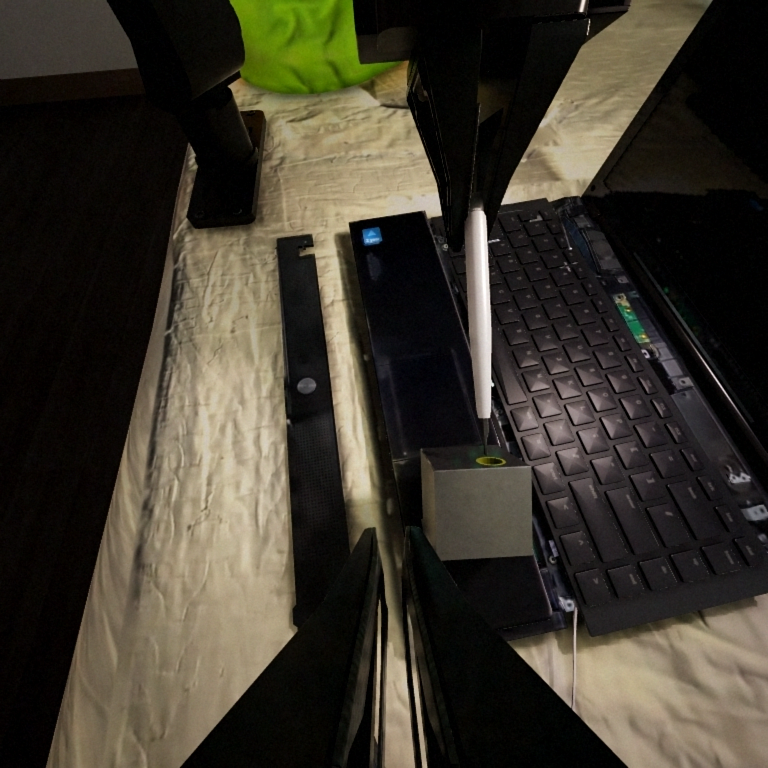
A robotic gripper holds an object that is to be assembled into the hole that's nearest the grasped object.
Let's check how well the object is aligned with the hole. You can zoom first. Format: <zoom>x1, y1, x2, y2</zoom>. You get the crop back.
<zoom>440, 370, 540, 470</zoom>
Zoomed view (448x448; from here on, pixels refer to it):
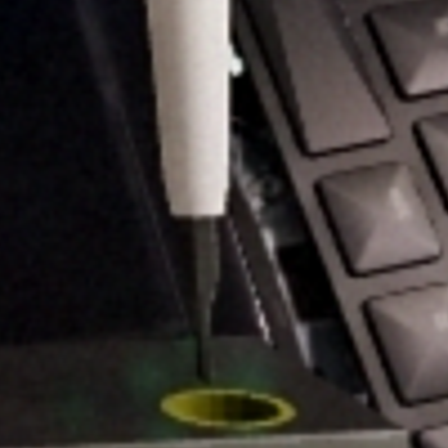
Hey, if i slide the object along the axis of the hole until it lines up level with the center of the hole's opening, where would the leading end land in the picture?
(206, 415)
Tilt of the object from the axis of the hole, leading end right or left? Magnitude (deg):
Right, 1 degree
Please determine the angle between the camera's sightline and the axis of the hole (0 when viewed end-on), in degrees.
74 degrees
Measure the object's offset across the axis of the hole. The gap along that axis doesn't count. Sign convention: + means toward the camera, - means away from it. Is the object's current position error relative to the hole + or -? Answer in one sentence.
The error is +.
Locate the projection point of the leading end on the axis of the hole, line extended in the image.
(226, 384)
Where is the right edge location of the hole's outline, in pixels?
(281, 410)
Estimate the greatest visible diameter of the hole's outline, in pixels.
107 px
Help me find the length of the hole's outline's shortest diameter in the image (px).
29 px
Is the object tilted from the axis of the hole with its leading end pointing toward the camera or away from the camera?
Toward
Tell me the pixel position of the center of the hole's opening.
(226, 408)
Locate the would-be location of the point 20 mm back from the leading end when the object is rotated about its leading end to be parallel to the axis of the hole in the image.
(201, 207)
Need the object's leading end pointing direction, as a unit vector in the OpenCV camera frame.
[0.04, 1.00, -0.03]
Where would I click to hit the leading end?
(205, 391)
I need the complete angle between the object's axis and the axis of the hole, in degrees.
4 degrees
